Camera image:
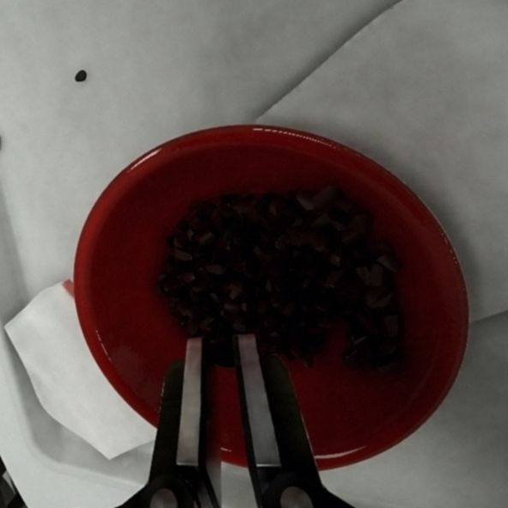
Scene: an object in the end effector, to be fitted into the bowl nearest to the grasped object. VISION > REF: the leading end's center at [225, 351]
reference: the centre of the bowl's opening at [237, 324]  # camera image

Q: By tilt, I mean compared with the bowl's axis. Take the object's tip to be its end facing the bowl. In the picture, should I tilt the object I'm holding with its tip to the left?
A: No

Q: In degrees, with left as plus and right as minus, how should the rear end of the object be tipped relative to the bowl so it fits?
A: +10°

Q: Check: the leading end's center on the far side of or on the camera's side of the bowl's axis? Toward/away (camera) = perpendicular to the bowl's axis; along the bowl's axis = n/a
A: camera's side

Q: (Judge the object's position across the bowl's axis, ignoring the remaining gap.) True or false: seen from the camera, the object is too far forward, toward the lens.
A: True
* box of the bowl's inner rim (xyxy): [87, 143, 454, 464]
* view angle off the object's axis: 39°
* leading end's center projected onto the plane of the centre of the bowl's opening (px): [237, 303]
